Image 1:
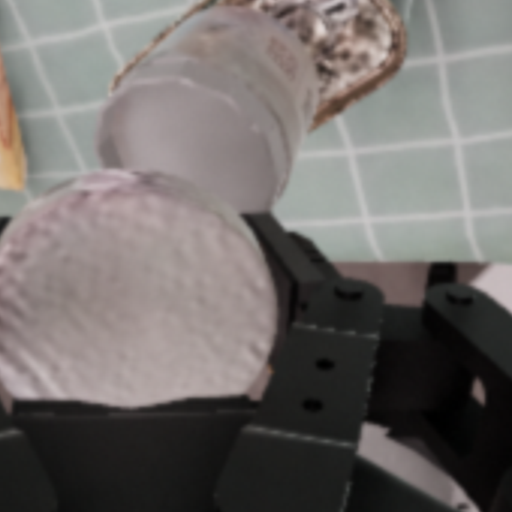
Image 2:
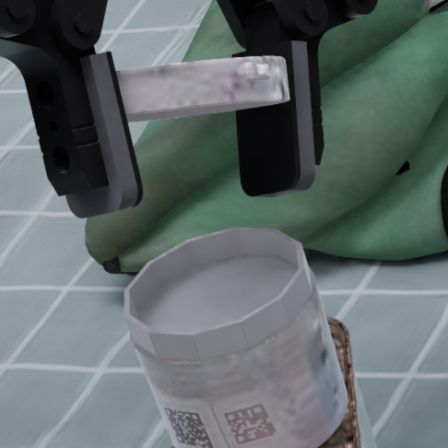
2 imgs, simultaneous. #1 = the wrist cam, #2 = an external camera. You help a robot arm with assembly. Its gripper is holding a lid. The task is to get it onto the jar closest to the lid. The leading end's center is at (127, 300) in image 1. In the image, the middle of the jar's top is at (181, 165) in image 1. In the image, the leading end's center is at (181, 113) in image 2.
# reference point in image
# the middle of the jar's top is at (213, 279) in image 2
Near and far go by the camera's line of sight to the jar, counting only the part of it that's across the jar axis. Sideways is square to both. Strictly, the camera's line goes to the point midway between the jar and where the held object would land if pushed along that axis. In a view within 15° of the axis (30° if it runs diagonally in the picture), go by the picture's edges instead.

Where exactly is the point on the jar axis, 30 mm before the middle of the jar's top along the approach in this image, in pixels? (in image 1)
(127, 242)
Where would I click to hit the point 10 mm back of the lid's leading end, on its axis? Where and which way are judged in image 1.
(128, 328)
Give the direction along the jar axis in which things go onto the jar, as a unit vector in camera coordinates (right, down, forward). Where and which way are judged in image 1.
[0.41, -0.53, 0.74]
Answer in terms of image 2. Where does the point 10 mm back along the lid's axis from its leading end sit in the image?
(176, 73)
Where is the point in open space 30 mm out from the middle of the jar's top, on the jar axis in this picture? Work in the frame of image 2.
(179, 180)
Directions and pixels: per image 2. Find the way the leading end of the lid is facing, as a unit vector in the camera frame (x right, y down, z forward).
[0.11, 0.99, 0.00]
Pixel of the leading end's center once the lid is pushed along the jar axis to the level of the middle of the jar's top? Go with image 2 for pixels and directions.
(231, 263)
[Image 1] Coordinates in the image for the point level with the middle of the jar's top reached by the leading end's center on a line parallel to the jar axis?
(210, 170)
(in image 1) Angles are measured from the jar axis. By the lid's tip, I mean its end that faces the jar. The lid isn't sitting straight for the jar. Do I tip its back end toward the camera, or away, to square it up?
Away
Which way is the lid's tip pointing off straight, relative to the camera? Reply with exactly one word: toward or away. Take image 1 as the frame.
away
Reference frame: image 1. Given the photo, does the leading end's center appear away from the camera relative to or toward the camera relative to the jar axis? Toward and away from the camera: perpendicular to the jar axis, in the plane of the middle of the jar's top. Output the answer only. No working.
toward
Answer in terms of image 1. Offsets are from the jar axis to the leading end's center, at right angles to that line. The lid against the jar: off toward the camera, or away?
toward the camera
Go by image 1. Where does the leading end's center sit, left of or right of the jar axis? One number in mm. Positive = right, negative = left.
6.4
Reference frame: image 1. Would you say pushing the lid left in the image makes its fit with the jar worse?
No
